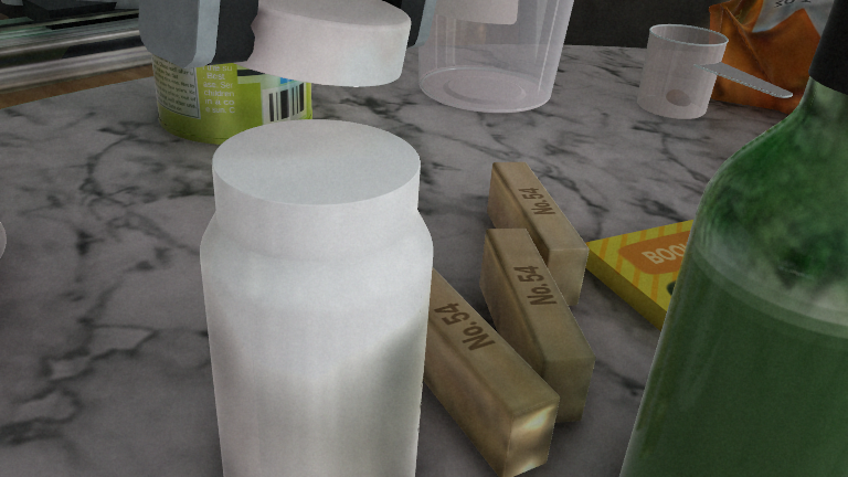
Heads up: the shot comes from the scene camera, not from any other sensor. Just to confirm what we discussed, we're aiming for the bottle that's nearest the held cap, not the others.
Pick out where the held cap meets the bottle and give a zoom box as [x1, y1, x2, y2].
[170, 0, 560, 390]
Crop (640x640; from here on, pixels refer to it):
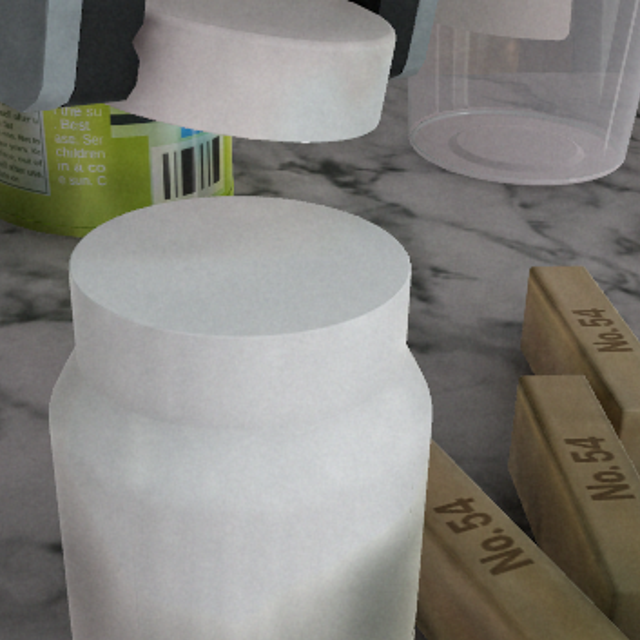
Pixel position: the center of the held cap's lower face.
(217, 87)
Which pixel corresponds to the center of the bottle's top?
(243, 257)
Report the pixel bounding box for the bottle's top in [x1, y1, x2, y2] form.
[68, 195, 409, 337]
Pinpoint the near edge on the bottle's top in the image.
(246, 337)
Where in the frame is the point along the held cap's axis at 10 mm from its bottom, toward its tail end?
(227, 16)
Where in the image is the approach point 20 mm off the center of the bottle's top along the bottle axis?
(241, 95)
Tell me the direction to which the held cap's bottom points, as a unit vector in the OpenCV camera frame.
[-0.21, 0.87, 0.44]
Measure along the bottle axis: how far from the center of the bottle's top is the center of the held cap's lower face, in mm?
10.2 mm
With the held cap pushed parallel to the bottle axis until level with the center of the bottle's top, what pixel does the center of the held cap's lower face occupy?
(218, 155)
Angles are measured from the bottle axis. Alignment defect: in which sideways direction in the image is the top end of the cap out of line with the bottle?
Right
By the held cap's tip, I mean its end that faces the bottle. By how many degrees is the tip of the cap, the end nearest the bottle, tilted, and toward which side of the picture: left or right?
9° to the left
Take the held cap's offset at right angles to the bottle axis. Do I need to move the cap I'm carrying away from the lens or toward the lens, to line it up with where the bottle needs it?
I need to move it toward the lens.
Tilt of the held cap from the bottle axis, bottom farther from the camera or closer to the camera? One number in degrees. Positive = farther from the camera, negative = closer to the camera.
-2
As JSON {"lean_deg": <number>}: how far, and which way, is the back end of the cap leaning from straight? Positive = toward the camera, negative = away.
{"lean_deg": -2}
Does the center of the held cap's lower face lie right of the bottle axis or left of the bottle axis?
left
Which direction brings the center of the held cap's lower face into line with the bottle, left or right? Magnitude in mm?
right, 2.9 mm
